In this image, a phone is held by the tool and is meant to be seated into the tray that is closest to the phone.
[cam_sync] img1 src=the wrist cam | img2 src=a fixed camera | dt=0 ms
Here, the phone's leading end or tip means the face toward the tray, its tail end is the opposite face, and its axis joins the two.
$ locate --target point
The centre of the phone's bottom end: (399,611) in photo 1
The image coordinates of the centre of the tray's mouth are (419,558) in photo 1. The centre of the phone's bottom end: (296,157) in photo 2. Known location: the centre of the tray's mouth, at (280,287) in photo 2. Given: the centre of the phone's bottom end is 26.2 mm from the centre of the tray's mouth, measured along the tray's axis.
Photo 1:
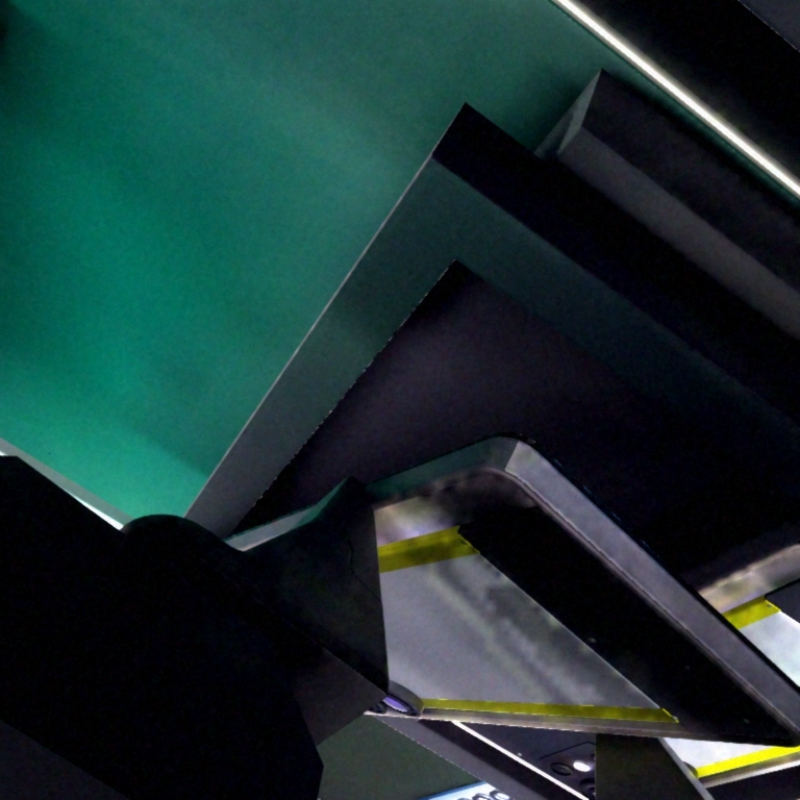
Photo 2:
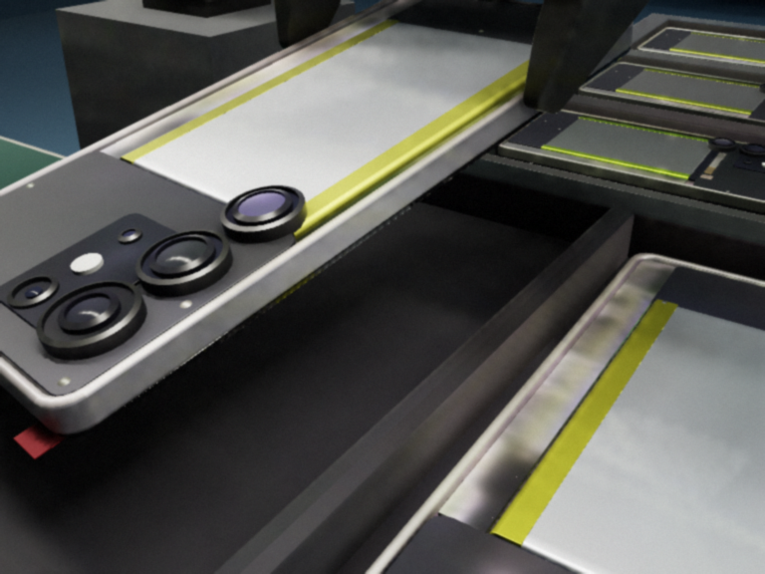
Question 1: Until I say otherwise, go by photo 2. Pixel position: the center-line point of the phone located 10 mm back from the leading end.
(287,117)
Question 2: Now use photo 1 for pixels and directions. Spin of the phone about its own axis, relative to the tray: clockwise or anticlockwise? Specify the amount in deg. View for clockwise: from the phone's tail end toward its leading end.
9.6° clockwise
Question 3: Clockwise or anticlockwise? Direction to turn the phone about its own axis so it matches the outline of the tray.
anticlockwise
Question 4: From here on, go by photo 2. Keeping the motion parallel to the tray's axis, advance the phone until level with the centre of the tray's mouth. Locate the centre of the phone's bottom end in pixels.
(301,259)
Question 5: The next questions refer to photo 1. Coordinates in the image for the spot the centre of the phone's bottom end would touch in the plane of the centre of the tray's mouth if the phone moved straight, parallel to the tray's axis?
(429,529)
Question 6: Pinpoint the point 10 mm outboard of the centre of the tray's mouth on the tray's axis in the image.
(408,587)
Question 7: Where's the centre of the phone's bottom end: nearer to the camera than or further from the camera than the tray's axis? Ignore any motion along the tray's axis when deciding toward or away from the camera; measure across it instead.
nearer
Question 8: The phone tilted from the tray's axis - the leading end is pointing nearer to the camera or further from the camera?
nearer
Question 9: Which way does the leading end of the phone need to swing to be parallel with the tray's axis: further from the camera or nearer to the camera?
further
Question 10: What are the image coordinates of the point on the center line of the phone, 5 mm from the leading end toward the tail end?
(390,628)
